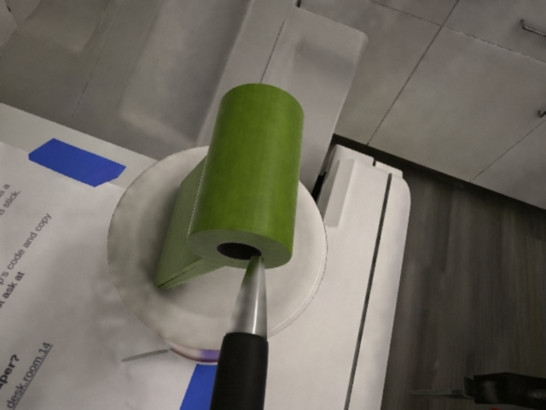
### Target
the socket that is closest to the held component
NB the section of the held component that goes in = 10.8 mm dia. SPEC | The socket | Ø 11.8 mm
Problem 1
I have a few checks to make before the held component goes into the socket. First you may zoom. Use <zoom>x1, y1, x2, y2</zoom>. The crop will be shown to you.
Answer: <zoom>170, 180, 400, 410</zoom>
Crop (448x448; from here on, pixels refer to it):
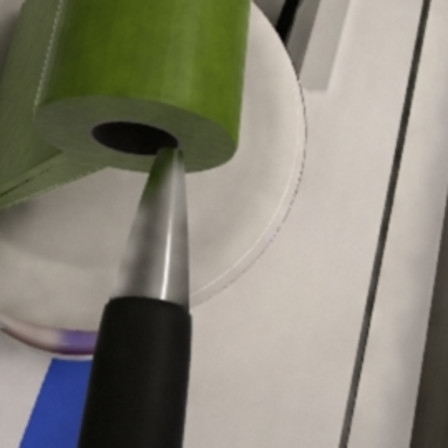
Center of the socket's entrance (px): (135, 139)
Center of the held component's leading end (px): (170, 153)
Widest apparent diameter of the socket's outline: 88 px
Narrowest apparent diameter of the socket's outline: 31 px
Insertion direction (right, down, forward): [0.11, -0.87, 0.48]
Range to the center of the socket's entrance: 9.5 cm
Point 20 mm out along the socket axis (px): (109, 294)
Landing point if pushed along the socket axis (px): (173, 132)
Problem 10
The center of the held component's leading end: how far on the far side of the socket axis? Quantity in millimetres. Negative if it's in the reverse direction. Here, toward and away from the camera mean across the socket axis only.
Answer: -4.6
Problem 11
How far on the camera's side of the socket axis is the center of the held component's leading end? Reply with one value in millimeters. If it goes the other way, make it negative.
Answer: 4.6
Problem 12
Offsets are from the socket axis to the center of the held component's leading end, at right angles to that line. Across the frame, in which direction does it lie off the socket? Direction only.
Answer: right
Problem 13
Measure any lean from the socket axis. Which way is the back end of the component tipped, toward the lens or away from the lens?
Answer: Toward the lens
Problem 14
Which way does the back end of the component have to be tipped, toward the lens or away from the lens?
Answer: Away from the lens
